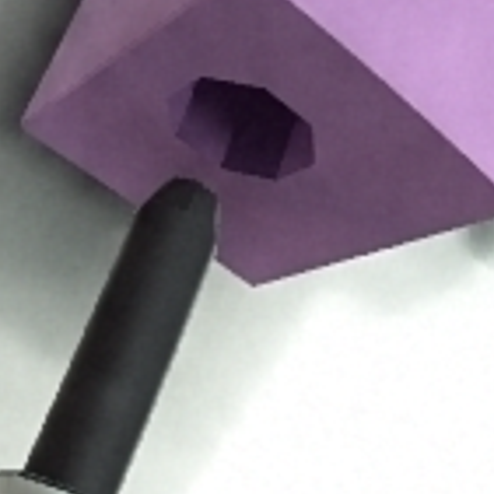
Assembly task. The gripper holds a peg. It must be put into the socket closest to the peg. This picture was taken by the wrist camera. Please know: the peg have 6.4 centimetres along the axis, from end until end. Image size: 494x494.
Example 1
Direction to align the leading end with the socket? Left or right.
Right
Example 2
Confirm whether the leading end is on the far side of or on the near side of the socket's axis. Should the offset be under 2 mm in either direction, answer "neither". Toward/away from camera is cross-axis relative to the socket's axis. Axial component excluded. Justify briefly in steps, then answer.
Leading end at [192, 192], socket at [240, 130]
Gap along the axis ≈ 3.8 mm
Pushed straight in, it lands at [205, 157]
Its miss has a component of 38.0 px to the far side
Scale that way ≈ 6.38 px/mm
Offset = 38.0 / 6.38 = 6.0 mm
Answer: Far side
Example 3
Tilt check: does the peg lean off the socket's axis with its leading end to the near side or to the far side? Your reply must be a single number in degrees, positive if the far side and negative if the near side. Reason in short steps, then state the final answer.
If it were straight, the peg would be seen about 60° from end-on
It's seen about 60° from end-on
Its back end leans 60 - 60 = 0°
Answer: 0
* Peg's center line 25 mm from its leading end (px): [83, 454]
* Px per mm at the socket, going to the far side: 6.8
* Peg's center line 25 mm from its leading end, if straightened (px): [84, 455]
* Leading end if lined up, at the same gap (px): [227, 166]
